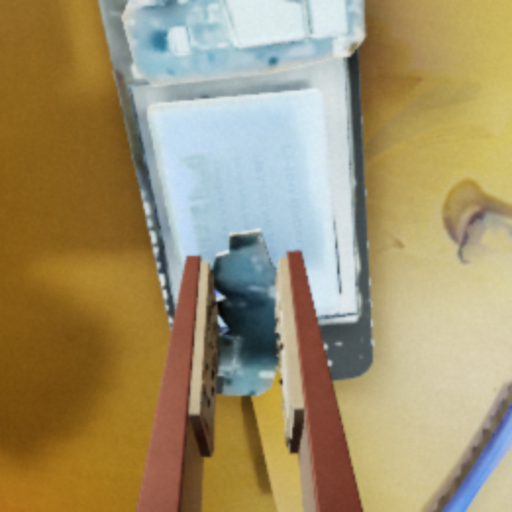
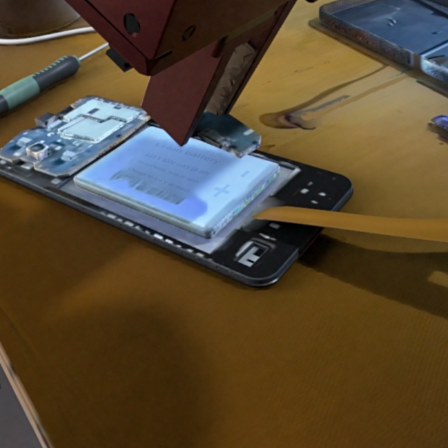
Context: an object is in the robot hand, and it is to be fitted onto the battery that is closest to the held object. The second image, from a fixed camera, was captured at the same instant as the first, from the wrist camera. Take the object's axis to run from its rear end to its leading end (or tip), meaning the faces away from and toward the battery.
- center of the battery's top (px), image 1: [250, 217]
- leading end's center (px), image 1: [251, 316]
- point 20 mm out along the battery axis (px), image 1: [250, 228]
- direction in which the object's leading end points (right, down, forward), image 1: [0.01, -0.35, 0.94]
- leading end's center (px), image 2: [207, 128]
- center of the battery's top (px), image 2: [173, 170]
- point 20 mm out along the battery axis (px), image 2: [168, 131]
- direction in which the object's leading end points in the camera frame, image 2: [0.12, 0.80, 0.58]
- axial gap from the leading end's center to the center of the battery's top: 29.4 mm
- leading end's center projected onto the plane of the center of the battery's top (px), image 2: [211, 189]
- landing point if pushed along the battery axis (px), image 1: [251, 284]

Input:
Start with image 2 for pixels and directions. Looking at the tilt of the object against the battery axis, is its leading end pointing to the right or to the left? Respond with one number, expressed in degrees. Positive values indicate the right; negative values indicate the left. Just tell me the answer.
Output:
-1

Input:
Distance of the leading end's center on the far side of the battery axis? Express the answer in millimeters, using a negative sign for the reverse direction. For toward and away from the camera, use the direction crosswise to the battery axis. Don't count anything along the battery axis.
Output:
-16.6

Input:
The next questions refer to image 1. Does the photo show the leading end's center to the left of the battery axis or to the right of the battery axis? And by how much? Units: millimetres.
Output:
right, 0.3 mm
